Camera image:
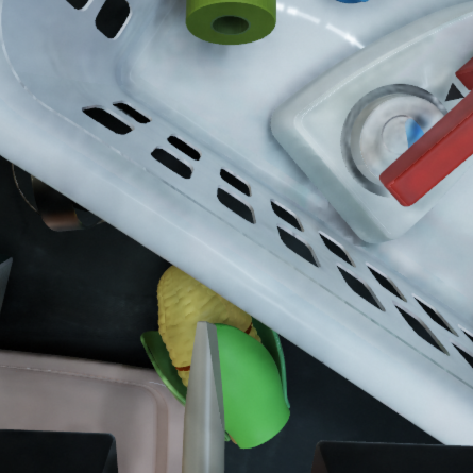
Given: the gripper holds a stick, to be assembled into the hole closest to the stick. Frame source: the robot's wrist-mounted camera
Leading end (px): [207, 322]
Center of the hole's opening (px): [230, 25]
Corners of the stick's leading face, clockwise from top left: [196, 320], [206, 320], [216, 324], [207, 324]
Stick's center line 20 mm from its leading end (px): [205, 390]
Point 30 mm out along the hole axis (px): [228, 104]
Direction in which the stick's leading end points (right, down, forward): [0.03, -0.92, 0.38]
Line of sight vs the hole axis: 63 degrees
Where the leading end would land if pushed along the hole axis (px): [214, 25]
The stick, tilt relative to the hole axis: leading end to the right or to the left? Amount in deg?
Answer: 0 degrees
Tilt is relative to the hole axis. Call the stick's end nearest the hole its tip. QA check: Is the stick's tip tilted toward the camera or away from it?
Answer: The tip is tilted 12° away from the camera.
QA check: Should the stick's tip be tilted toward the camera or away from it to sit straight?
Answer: The tip should be tilted 12° toward the camera.
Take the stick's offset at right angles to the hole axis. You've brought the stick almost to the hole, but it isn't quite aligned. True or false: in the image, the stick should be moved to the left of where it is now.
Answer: False
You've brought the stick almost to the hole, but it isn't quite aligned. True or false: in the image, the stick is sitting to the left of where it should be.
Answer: True
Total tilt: 12 degrees
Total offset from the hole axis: 5.6 mm
